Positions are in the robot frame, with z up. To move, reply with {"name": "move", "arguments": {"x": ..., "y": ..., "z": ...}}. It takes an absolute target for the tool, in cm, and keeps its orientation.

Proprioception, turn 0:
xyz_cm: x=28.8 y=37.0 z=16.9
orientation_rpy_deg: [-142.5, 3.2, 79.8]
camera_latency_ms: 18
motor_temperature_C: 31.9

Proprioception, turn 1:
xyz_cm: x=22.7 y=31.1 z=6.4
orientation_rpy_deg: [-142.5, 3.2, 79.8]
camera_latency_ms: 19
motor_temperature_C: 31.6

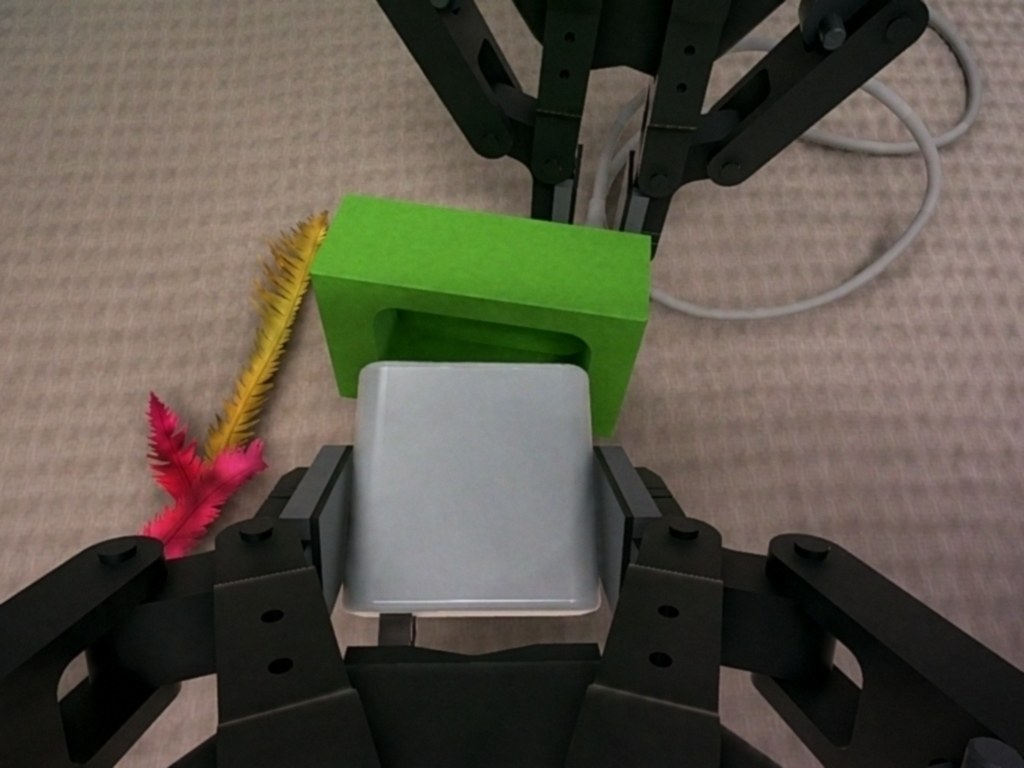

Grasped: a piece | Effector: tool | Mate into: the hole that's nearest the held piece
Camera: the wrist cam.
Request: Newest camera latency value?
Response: 19 ms

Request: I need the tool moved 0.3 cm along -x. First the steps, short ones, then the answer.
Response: Now at x=22.7 y=31.1 z=6.4
Move by x=-0.3 y=0.0 z=0.0
x: 22.7 - 0.3 = 22.4
y: 31.1 + 0.0 = 31.1
z: 6.4 + 0.0 = 6.4
Answer: {"name": "move", "arguments": {"x": 22.4, "y": 31.1, "z": 6.4}}

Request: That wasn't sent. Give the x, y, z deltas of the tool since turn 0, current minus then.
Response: x=-6.1 y=-5.9 z=-10.5
